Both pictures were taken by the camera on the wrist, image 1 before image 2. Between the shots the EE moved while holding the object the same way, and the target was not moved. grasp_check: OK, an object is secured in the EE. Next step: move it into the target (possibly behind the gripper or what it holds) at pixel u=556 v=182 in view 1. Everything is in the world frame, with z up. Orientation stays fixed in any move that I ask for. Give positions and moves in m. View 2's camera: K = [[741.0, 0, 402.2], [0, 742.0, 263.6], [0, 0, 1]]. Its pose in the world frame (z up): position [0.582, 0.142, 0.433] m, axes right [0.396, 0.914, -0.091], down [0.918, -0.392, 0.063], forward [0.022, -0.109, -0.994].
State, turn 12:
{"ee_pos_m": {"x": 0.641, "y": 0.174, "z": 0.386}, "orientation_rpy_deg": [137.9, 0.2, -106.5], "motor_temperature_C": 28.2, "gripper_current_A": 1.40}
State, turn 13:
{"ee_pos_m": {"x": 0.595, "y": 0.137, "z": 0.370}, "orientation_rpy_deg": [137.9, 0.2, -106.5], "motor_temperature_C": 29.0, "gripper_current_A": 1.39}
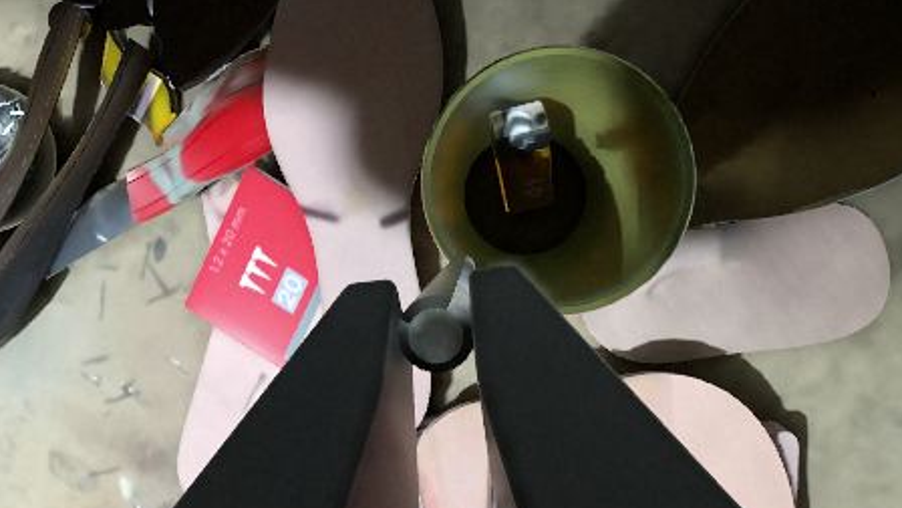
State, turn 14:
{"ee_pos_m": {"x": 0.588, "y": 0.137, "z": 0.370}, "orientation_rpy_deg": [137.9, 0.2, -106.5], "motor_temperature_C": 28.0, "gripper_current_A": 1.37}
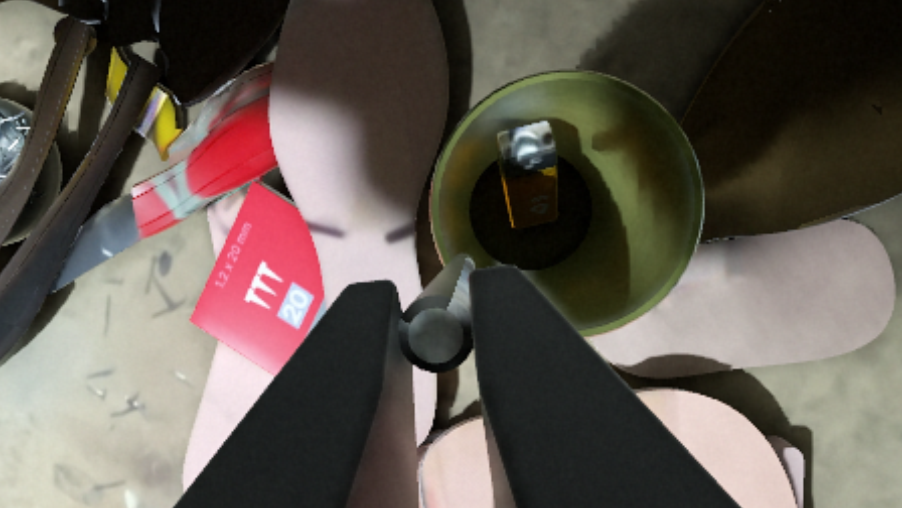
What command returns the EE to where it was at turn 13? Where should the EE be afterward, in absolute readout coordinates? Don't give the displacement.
{"x": 0.595, "y": 0.137, "z": 0.370}
